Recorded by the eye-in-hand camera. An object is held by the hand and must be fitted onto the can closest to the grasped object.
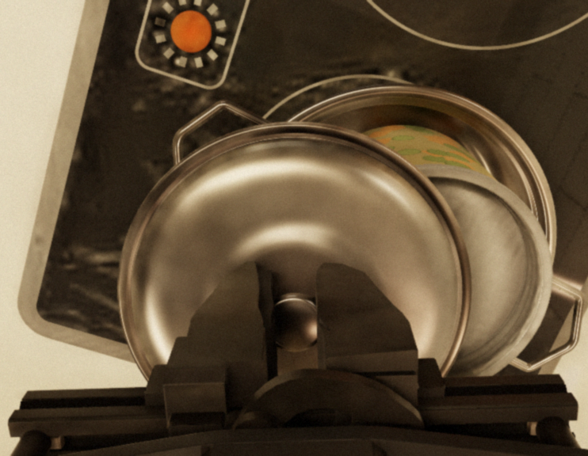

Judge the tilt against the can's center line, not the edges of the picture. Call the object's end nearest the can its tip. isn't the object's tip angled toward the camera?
no

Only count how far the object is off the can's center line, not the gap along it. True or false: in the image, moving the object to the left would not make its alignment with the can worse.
False

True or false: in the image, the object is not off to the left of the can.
False

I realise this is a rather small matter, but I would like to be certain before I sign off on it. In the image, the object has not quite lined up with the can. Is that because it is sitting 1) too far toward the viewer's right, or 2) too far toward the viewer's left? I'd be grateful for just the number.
2
